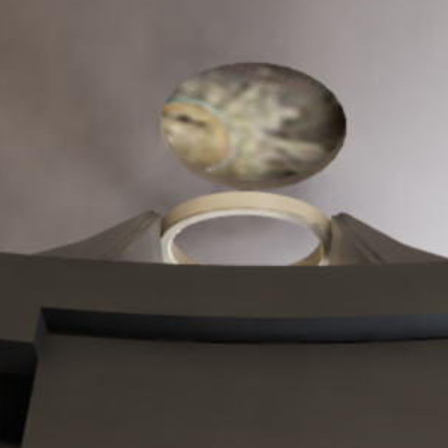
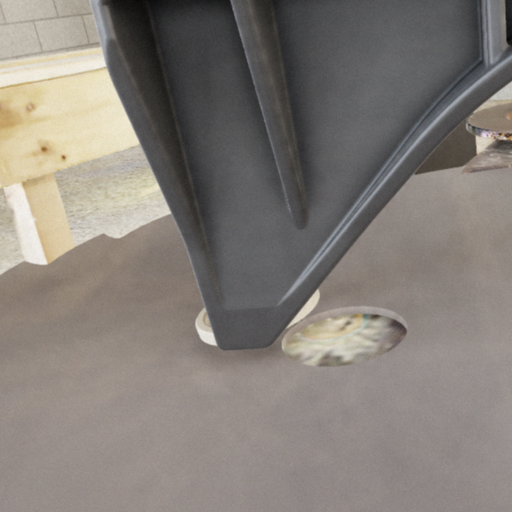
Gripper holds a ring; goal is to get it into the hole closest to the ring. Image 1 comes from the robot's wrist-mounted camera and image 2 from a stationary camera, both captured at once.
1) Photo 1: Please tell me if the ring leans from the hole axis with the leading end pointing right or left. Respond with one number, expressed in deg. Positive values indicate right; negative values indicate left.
-1

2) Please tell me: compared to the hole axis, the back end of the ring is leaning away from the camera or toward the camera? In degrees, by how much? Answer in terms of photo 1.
Away, 8 degrees

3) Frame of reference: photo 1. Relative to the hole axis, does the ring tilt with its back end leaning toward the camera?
No

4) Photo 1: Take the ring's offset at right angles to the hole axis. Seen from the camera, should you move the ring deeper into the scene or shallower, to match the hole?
Shallower

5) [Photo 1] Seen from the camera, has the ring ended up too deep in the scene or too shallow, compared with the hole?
Too deep
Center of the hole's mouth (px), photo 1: (253, 130)
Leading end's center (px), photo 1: (246, 236)
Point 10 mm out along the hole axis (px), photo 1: (251, 175)
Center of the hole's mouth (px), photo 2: (344, 334)
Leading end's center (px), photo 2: (260, 313)
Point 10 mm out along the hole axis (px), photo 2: (338, 296)
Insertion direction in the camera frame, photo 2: [0.14, 0.92, 0.36]
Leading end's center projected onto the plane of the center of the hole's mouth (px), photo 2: (265, 338)
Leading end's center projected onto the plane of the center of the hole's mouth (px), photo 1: (247, 206)
